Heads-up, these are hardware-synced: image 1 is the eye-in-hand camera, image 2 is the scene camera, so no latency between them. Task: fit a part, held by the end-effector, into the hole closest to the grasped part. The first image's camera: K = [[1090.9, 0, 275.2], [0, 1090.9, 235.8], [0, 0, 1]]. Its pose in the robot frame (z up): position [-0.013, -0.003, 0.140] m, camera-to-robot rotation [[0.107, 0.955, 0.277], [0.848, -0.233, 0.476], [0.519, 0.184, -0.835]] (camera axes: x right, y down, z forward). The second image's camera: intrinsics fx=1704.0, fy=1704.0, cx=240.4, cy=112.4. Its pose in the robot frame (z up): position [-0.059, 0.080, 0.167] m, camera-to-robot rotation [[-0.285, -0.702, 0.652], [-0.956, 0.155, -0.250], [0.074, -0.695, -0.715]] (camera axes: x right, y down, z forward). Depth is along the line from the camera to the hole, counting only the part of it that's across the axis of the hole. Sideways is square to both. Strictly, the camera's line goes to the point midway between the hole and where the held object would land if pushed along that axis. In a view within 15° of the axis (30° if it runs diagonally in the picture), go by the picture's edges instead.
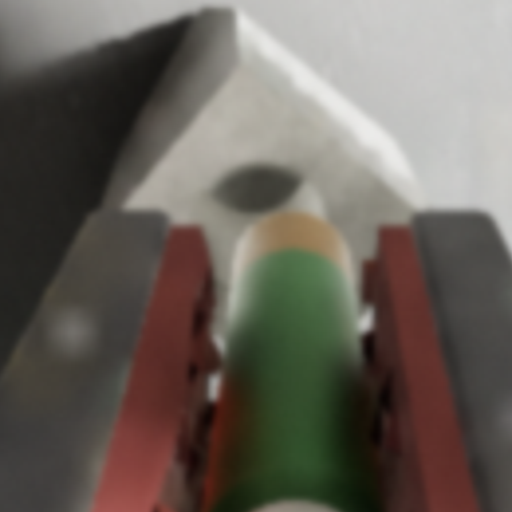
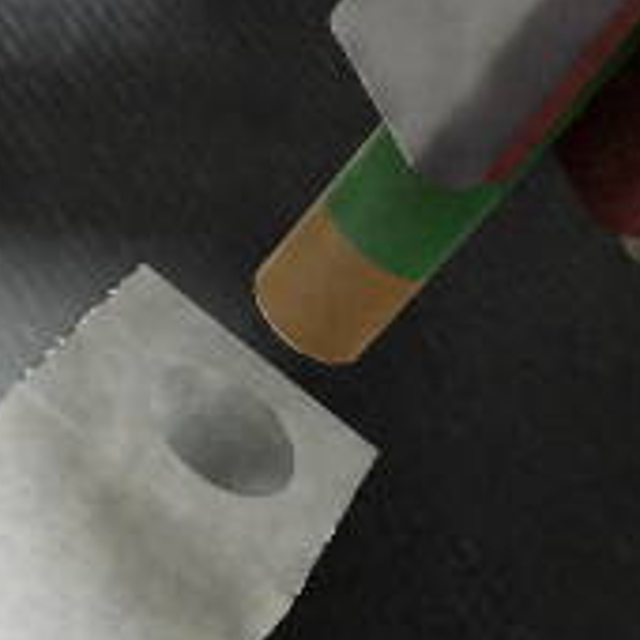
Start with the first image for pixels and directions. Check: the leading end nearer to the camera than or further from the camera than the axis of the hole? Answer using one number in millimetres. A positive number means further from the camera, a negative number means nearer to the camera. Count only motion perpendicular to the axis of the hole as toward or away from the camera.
-1.8
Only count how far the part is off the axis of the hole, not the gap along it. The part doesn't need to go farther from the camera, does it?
Yes, it does.
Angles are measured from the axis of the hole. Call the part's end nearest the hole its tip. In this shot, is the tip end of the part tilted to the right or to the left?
It's tilted to the right.
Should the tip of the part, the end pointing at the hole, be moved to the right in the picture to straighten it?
No
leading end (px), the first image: (292,259)
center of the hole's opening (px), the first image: (258,228)
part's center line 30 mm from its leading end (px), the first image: (294,426)
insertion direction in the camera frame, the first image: [-0.05, -0.33, 0.94]
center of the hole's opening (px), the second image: (224,429)
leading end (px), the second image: (296,326)
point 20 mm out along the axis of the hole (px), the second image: (352,268)
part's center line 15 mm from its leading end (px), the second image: (410,195)
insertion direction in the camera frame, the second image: [-0.51, 0.72, 0.46]
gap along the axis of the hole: 14.6 mm
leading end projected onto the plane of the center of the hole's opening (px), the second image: (203,443)
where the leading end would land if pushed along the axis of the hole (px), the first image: (283,208)
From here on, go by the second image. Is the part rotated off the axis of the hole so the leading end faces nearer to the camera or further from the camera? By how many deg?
nearer, 2 deg
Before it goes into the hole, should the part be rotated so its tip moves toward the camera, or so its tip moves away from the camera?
It should be rotated so its tip moves away from the camera.
